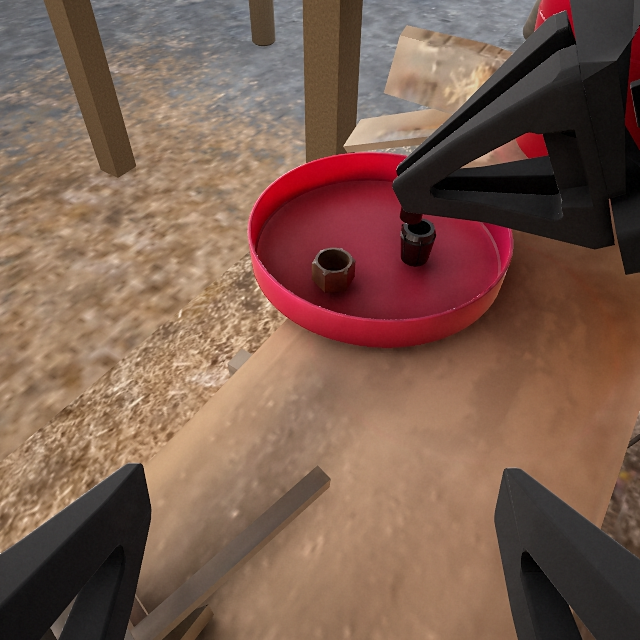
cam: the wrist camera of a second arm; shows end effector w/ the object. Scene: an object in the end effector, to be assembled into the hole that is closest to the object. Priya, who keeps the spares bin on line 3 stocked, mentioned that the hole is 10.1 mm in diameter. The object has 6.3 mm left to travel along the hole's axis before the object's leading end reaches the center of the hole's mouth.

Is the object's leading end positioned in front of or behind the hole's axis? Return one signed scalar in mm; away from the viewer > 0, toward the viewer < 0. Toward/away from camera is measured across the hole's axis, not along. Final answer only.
-2.5
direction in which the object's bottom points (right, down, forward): [-0.06, 0.66, 0.75]
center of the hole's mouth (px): x=419, y=227
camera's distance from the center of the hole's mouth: 25.4 cm
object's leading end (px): x=410, y=218
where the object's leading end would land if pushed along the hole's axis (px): x=408, y=229
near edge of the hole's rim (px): x=418, y=234
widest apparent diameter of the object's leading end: 22 px
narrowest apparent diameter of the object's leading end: 14 px
